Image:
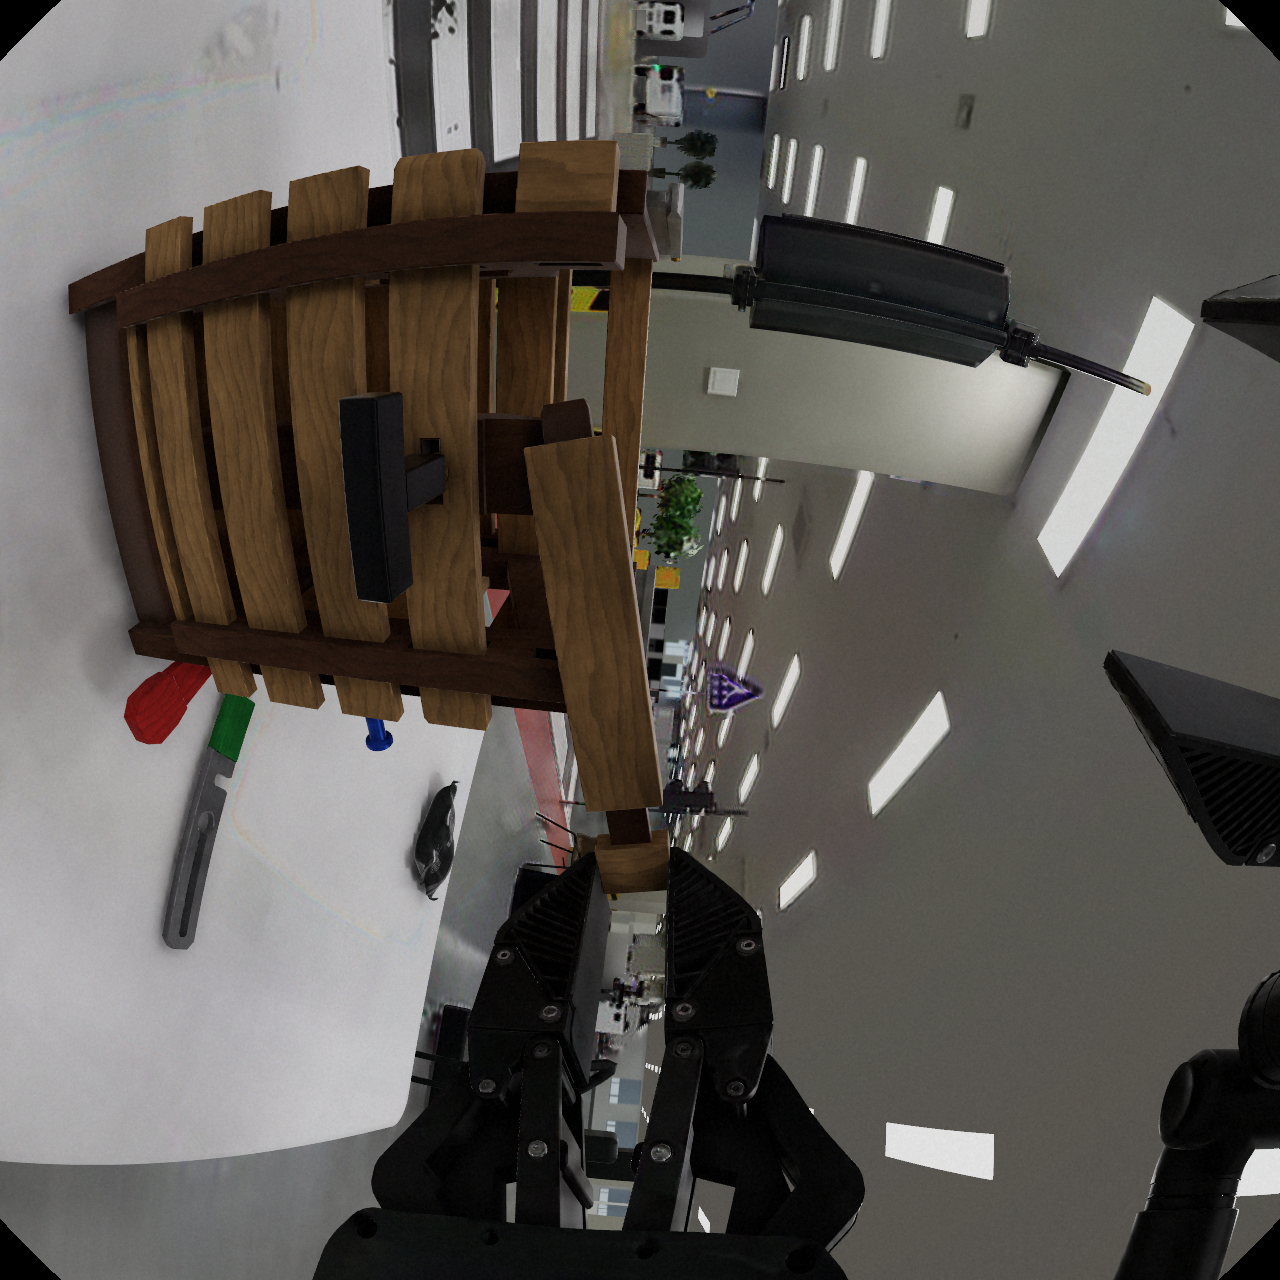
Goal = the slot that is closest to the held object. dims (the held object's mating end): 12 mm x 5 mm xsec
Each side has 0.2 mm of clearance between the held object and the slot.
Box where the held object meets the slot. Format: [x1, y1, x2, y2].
[410, 170, 780, 540]
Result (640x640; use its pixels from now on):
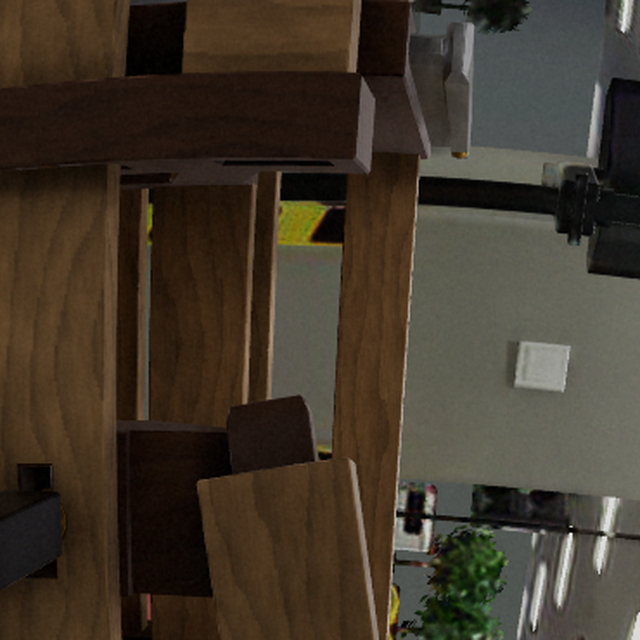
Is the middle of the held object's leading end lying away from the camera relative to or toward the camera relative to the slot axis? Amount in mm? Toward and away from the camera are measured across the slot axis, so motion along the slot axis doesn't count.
Unclear from this view: probably between 4 mm toward and 7 mm away. A closer look or another angle would help.
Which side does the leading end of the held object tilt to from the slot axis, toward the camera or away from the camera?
Away
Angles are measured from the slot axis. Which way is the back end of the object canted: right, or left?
It's canted right.
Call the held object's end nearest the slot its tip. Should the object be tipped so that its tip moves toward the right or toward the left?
Its tip should move toward the right.
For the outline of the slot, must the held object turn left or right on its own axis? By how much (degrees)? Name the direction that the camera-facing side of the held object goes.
1 degree left
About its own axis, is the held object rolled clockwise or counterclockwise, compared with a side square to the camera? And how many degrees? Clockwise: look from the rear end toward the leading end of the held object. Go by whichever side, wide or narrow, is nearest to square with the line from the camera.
9 degrees counterclockwise
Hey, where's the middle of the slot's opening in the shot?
(273, 162)
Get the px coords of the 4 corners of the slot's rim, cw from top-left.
(216, 160), (324, 161), (330, 166), (225, 165)
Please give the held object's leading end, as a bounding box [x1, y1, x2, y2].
[225, 393, 308, 409]
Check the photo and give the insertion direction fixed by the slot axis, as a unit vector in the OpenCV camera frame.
[0.07, -0.87, -0.50]
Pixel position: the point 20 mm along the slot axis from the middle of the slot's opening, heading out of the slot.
(266, 303)
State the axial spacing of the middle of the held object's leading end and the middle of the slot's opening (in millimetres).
35
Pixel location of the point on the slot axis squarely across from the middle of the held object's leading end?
(262, 405)
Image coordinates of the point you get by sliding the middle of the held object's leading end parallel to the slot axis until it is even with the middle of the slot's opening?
(278, 166)
